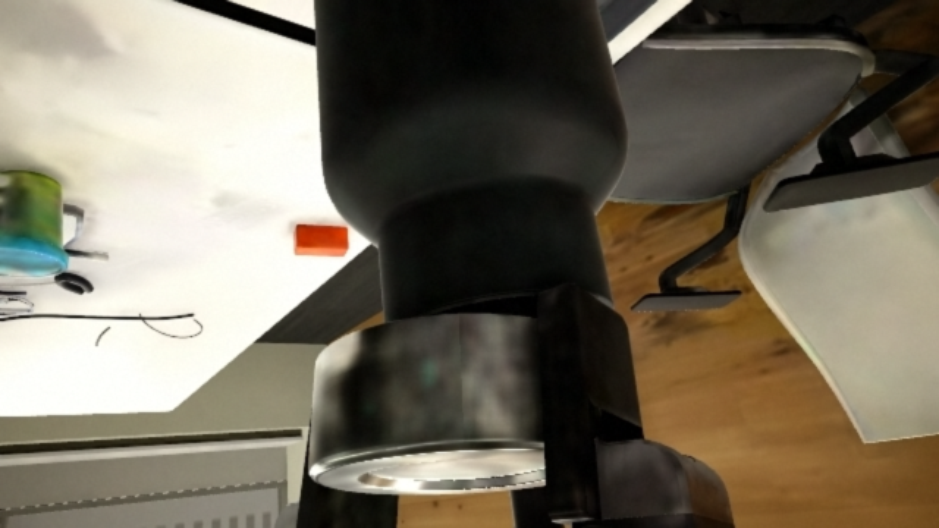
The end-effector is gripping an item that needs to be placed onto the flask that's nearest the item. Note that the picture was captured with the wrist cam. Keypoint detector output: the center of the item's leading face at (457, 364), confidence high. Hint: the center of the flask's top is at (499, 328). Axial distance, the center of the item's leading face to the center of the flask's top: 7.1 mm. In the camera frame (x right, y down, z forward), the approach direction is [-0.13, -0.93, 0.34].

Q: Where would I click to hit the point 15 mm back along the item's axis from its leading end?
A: (460, 439)
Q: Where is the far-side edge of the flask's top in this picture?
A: (499, 351)
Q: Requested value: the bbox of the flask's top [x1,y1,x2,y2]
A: [385, 290, 615, 355]
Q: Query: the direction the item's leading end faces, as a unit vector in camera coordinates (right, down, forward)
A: [-0.05, -0.89, 0.45]
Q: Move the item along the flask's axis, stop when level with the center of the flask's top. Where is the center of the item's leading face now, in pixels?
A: (453, 331)
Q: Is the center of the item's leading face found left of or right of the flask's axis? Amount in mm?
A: 9.8 mm left
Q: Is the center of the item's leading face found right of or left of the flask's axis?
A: Left
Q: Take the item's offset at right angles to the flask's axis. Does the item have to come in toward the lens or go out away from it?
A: out
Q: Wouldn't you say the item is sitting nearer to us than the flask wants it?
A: Yes
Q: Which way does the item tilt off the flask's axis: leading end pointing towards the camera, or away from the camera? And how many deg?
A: 7° away
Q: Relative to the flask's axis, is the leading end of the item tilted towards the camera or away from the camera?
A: Away
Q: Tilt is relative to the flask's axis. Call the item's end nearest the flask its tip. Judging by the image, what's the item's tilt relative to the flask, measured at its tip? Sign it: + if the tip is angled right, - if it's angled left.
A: 4°
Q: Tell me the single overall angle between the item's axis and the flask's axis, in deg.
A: 8
